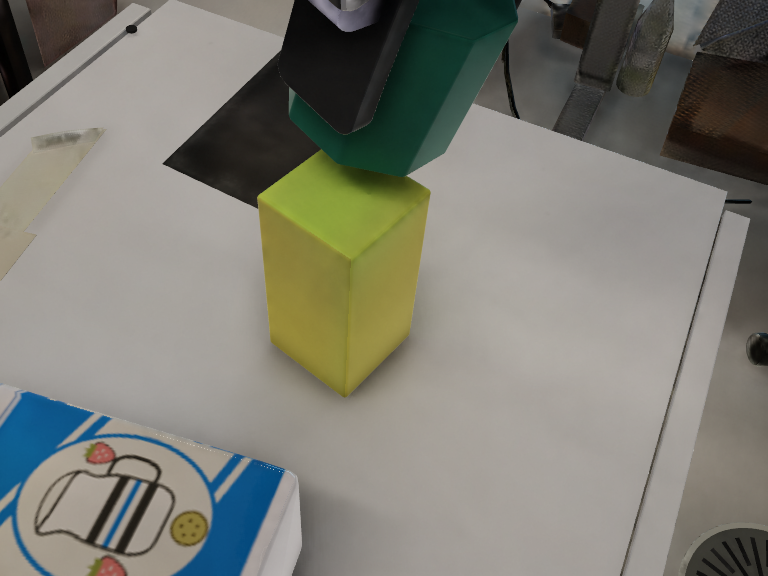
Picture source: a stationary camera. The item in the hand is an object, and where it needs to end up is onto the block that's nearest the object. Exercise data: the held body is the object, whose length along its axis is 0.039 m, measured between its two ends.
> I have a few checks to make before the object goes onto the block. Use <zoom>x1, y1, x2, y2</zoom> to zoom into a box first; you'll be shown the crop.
<zoom>80, 0, 490, 410</zoom>
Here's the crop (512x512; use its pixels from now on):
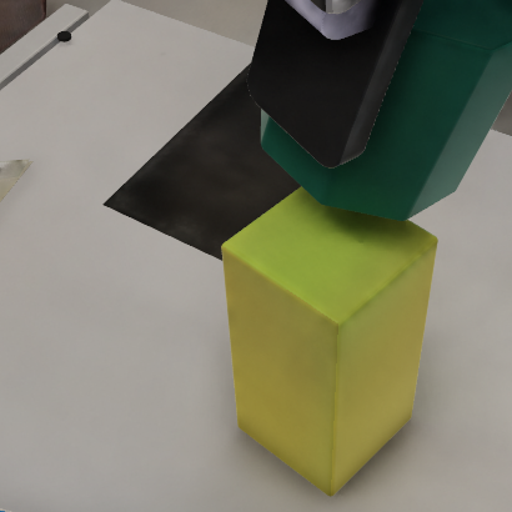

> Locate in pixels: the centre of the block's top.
[331, 240]

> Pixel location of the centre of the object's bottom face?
[358, 141]

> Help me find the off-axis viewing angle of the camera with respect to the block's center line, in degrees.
45 degrees

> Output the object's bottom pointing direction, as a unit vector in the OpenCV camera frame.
[-0.32, 0.54, 0.78]

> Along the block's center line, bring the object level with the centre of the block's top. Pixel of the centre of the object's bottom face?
[356, 185]

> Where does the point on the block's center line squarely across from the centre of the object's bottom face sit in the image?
[332, 196]

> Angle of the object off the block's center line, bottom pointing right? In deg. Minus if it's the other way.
-15

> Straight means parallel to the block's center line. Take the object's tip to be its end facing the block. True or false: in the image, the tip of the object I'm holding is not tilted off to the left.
False

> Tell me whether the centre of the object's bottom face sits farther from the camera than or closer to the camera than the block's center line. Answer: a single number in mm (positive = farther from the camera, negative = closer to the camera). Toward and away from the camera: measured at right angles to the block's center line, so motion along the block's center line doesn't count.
15.4

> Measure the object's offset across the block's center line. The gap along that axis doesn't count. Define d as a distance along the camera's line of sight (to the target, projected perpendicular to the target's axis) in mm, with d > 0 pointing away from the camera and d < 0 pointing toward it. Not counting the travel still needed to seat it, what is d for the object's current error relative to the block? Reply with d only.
15.4

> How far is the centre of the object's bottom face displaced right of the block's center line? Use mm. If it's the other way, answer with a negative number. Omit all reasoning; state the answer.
4.3

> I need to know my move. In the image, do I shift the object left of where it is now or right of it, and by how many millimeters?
Left of it, 4.3 mm

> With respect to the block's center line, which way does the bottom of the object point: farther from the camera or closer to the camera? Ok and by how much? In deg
Farther, 3 degrees

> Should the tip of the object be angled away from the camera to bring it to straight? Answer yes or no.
no

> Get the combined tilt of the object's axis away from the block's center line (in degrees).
15 degrees
